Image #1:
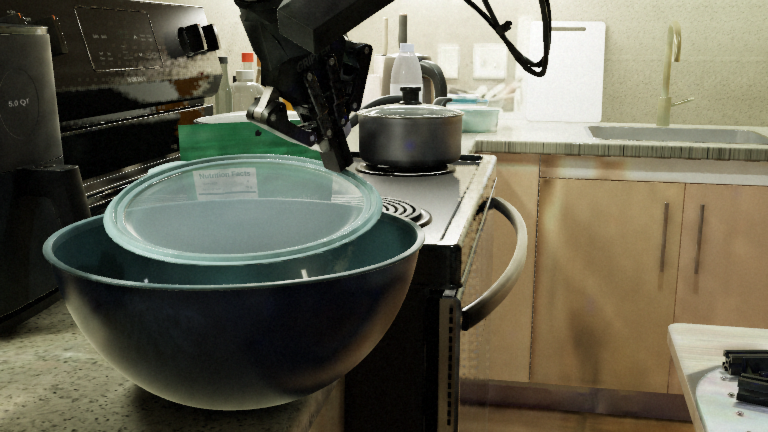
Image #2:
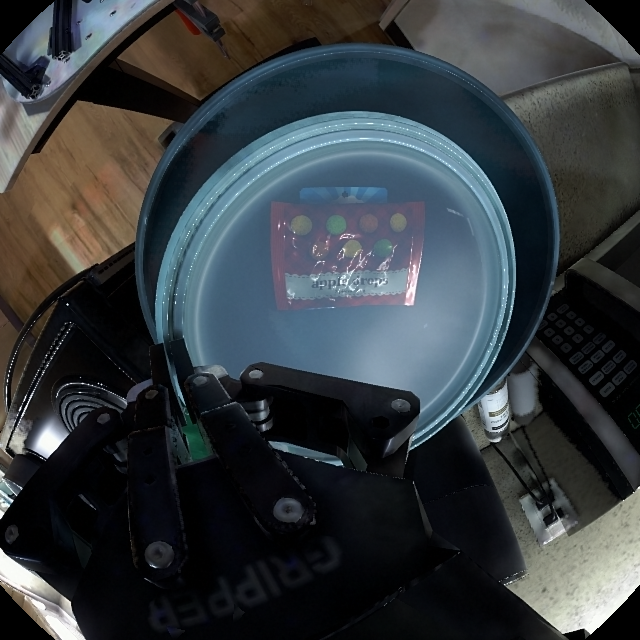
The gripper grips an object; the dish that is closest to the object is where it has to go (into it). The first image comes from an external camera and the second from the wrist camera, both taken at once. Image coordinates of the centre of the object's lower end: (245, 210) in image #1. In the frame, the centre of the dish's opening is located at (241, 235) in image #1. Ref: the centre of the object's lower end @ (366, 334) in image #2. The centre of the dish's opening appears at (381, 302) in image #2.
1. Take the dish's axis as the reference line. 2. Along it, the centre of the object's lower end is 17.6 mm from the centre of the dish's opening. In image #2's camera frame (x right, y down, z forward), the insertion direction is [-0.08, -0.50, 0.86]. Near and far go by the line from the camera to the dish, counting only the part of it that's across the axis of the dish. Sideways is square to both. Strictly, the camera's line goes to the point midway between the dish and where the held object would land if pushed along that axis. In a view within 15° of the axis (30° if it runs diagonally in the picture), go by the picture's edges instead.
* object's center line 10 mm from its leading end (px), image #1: (244, 199)
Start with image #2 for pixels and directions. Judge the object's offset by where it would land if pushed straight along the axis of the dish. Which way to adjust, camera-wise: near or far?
Near.
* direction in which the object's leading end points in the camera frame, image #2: [-0.23, -0.37, 0.90]
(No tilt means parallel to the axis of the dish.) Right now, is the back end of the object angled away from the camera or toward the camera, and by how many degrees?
Toward the camera, 3 degrees
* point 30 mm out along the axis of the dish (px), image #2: (397, 329)
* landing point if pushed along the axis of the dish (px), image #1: (245, 231)
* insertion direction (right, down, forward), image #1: [-0.01, 0.98, 0.21]
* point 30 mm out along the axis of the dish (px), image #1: (240, 199)
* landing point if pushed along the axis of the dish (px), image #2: (359, 318)
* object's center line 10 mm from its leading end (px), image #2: (373, 342)
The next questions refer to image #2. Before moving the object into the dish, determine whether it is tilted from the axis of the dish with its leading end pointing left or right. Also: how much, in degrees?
12° left
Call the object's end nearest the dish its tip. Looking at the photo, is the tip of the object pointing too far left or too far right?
It's pointing too far left.
